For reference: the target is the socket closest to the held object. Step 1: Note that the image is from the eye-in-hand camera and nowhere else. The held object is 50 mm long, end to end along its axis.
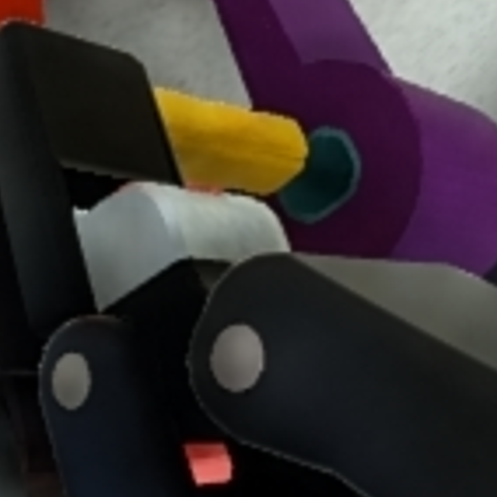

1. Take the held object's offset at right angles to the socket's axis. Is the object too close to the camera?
No.

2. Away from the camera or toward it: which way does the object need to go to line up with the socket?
toward

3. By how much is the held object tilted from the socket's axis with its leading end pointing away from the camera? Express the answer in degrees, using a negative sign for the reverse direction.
-3

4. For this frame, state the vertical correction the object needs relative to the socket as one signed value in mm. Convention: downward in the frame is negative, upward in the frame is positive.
-1.5 mm

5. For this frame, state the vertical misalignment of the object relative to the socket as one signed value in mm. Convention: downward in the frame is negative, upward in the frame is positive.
+1.5 mm

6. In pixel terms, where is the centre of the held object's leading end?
(282, 157)

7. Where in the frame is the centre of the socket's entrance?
(316, 175)

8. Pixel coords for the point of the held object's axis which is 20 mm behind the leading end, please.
(192, 140)

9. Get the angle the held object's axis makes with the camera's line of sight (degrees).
40°

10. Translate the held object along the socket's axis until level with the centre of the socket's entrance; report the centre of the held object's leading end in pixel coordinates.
(311, 164)

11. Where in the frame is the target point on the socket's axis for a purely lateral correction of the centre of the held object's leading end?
(287, 168)
